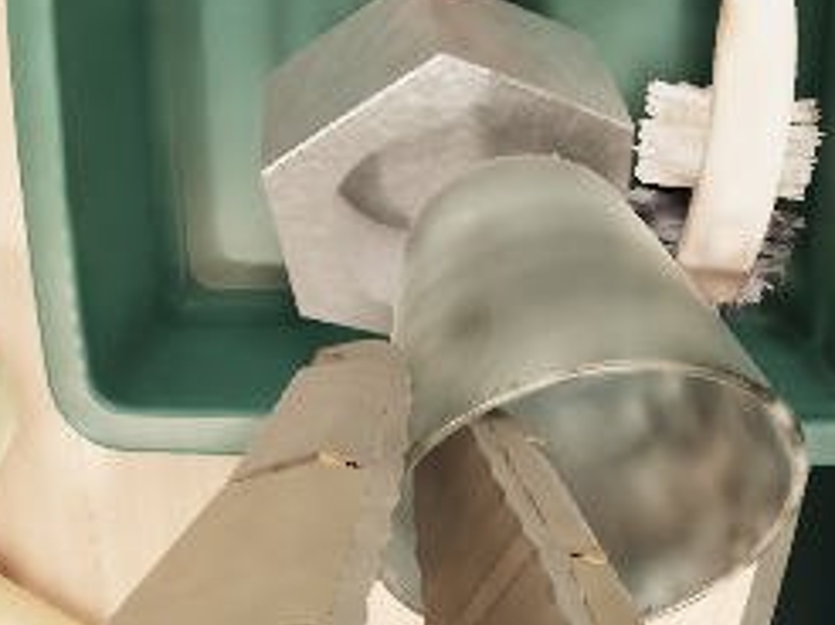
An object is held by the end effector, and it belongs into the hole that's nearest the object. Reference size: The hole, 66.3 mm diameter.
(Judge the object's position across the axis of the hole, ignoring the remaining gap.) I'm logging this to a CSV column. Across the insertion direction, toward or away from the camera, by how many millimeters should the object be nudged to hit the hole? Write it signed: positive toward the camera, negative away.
-4
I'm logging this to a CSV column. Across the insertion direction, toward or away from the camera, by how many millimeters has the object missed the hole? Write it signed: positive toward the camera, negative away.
4
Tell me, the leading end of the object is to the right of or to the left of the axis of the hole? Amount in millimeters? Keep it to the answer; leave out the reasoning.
14 mm right
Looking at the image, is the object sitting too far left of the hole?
No
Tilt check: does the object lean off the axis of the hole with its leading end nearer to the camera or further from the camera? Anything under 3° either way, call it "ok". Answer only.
further
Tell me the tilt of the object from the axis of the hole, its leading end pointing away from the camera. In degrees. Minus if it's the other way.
8
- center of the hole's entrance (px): (456, 227)
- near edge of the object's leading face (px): (499, 154)
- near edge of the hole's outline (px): (429, 126)
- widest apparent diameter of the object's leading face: 227 px
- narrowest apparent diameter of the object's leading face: 183 px
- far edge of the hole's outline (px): (477, 310)
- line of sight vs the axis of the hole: 43°
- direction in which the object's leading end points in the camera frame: [-0.06, -0.72, 0.69]
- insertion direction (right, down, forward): [-0.08, -0.81, 0.58]
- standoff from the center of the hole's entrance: 17 mm
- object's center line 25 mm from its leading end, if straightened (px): (538, 331)
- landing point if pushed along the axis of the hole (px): (506, 203)
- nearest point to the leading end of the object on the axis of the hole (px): (465, 275)
